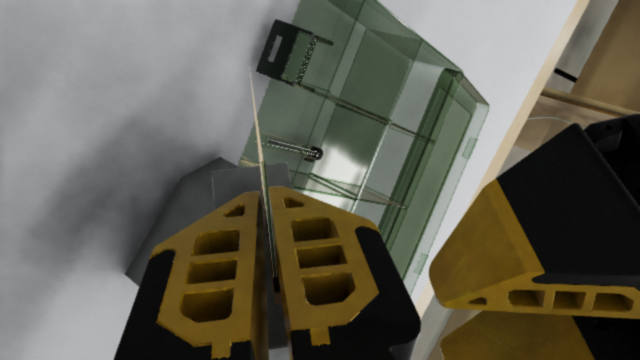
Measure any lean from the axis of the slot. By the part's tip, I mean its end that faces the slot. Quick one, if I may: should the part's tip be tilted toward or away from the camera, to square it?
Away
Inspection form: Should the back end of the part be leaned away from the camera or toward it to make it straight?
The back end should be leaned 11° toward the camera.
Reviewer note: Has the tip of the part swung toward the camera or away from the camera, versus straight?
The tip has swung 11° toward the camera.
